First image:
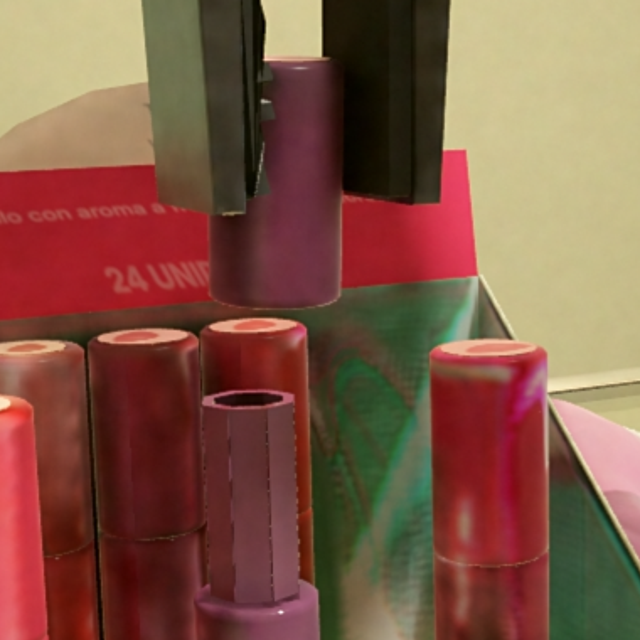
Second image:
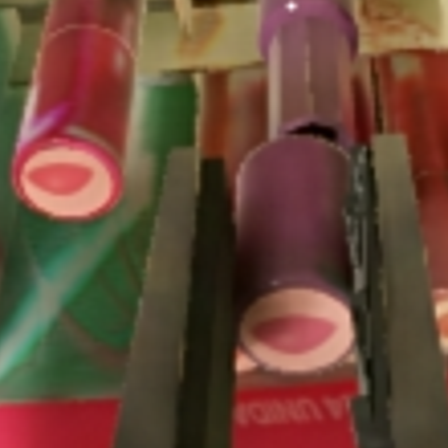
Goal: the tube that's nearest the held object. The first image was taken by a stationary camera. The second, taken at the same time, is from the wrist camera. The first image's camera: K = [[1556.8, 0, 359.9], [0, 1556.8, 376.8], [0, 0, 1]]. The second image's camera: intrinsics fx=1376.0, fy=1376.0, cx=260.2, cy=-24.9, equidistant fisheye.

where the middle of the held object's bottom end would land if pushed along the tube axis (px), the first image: (278, 405)
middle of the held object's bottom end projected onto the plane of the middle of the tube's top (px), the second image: (297, 118)
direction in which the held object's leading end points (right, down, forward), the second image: [0.03, -0.48, 0.88]
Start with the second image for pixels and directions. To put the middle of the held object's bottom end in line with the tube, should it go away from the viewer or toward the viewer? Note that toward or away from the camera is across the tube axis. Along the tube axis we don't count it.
away
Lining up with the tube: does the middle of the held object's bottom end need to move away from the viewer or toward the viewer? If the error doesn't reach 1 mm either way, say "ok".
away
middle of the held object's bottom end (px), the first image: (274, 297)
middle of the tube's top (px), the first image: (248, 399)
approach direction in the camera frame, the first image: [0.02, 0.98, 0.19]
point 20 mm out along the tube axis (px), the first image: (242, 249)
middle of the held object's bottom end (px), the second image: (298, 182)
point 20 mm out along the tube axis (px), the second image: (315, 240)
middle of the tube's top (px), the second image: (312, 148)
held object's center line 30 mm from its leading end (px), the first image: (275, 59)
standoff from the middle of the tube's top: 14.2 mm
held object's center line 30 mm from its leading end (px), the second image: (297, 329)
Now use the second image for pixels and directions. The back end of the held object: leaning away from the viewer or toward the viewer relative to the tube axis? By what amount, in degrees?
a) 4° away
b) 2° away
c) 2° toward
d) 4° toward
d
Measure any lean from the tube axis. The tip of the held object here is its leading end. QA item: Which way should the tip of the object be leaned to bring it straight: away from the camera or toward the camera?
The tip should be leaned 4° toward the camera.
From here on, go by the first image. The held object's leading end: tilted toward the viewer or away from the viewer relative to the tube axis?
away
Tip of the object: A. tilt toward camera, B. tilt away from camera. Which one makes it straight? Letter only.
A
